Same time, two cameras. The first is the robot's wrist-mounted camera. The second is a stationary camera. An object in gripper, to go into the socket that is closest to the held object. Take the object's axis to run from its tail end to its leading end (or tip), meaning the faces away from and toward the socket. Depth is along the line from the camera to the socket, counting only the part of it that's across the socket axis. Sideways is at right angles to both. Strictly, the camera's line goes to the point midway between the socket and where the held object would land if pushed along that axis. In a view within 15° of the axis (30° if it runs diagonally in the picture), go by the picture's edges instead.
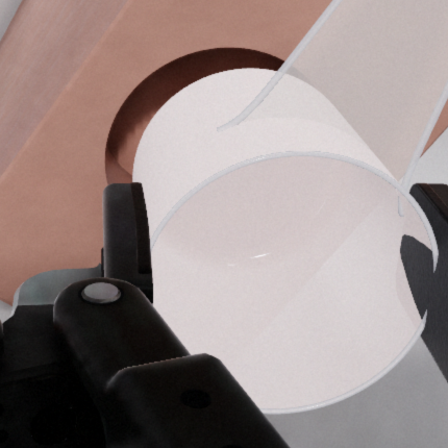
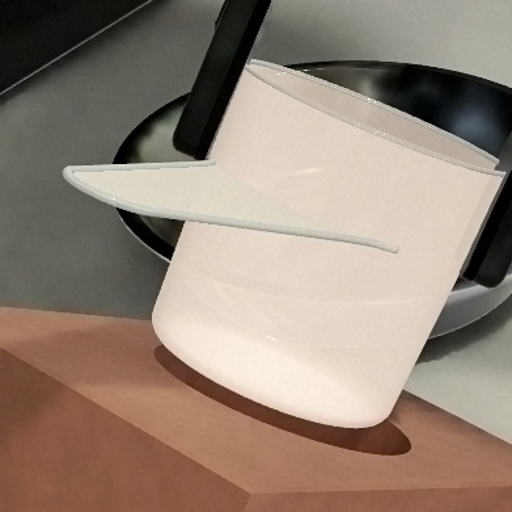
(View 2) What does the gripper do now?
Tilt the object's tail end 2.3° left and 2.4° farther from the camera, pivoting on its leading end. Shift the object 4.0 mm right and 1.3 mm closer to the camera. Then push it straight in.
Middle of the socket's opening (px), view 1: [220, 157]
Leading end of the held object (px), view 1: [241, 168]
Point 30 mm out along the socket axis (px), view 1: [249, 231]
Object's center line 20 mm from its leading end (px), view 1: [258, 212]
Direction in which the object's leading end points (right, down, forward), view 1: [-0.04, -0.43, 0.90]
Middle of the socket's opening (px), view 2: [282, 397]
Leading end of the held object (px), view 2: [265, 375]
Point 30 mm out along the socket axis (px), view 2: [345, 233]
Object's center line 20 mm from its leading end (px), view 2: [310, 269]
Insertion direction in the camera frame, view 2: [-0.33, 0.92, 0.21]
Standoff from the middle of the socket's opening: 2.3 mm
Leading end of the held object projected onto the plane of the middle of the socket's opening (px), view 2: [260, 387]
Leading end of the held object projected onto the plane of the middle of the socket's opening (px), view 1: [238, 163]

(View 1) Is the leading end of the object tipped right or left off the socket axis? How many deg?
1.0° right
